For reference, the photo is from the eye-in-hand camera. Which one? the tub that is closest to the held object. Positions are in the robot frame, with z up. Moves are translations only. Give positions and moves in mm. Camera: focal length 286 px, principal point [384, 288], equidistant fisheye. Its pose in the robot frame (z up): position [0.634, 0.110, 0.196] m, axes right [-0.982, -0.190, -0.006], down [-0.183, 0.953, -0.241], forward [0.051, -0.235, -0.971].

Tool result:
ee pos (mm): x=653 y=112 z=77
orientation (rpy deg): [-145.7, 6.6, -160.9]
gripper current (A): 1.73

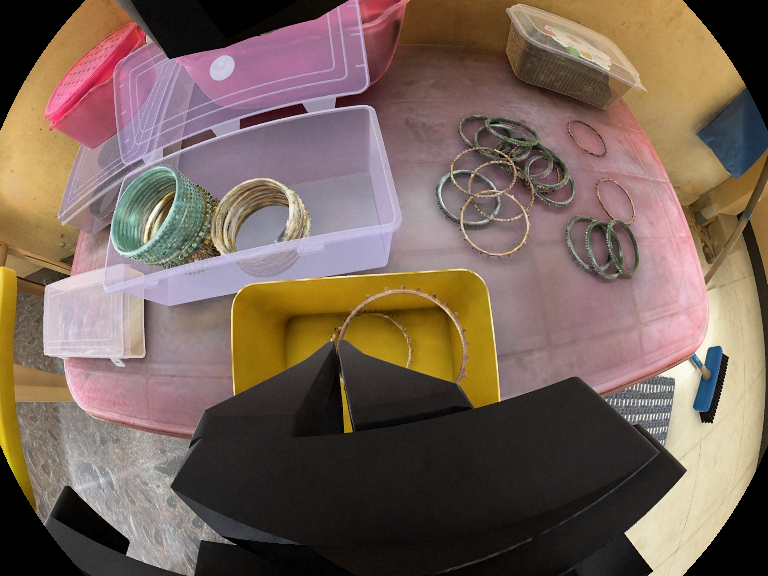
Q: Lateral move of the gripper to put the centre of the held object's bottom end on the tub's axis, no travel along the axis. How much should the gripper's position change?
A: x=17 y=8 z=0
